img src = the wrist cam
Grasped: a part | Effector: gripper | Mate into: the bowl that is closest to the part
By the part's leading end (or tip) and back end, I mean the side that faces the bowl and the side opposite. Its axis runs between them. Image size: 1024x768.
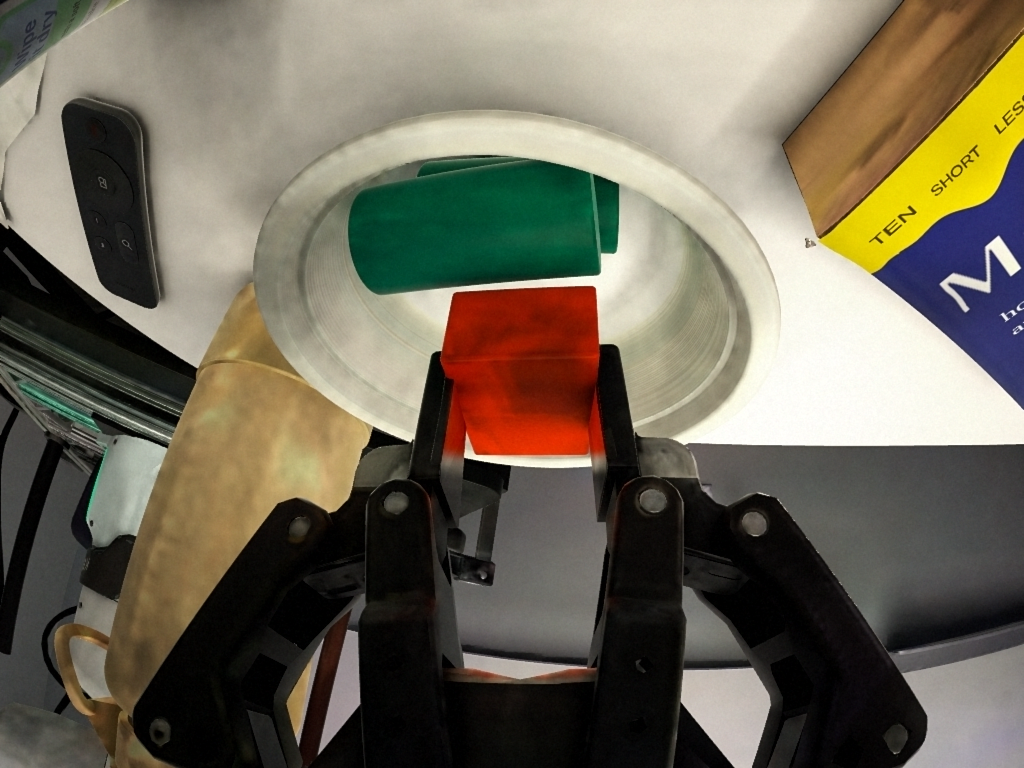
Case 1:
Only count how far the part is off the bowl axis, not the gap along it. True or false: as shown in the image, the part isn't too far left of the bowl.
True
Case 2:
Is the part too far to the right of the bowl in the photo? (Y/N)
Y
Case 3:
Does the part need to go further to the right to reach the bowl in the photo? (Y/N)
N
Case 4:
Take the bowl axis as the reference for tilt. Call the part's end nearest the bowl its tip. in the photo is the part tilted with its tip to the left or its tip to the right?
left
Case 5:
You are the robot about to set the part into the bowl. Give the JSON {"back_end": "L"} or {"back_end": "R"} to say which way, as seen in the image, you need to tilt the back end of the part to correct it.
{"back_end": "L"}
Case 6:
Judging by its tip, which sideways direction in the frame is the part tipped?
Left
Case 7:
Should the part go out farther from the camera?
Yes
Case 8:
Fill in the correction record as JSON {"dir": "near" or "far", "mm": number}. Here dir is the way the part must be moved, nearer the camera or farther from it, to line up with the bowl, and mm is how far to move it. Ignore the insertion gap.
{"dir": "far", "mm": 14}
